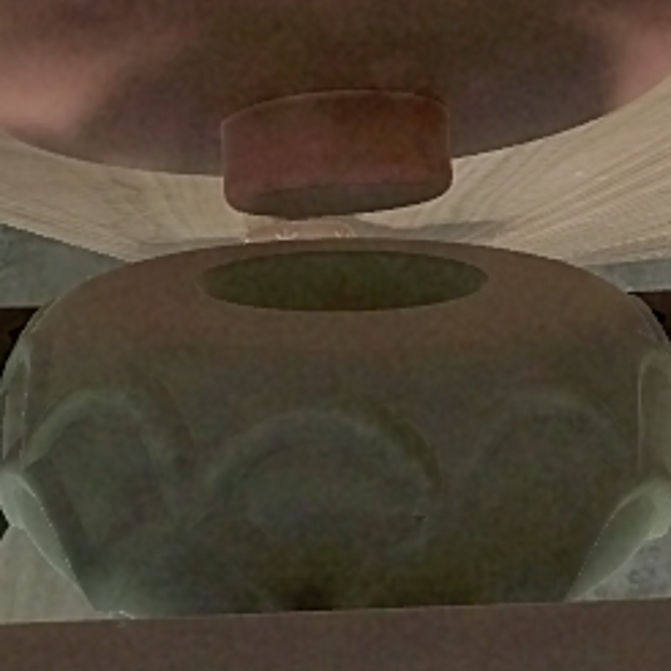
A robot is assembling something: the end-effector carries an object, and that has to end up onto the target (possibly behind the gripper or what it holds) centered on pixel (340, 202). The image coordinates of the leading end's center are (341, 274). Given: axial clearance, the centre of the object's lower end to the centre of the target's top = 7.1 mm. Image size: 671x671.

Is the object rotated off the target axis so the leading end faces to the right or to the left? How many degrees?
3 deg right
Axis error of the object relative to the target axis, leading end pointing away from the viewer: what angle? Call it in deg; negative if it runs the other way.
-13
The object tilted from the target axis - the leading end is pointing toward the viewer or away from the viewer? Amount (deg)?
13 deg toward
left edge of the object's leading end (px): (60, 278)
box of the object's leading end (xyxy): [39, 234, 637, 368]
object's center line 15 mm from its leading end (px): (342, 430)
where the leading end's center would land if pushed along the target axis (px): (337, 207)
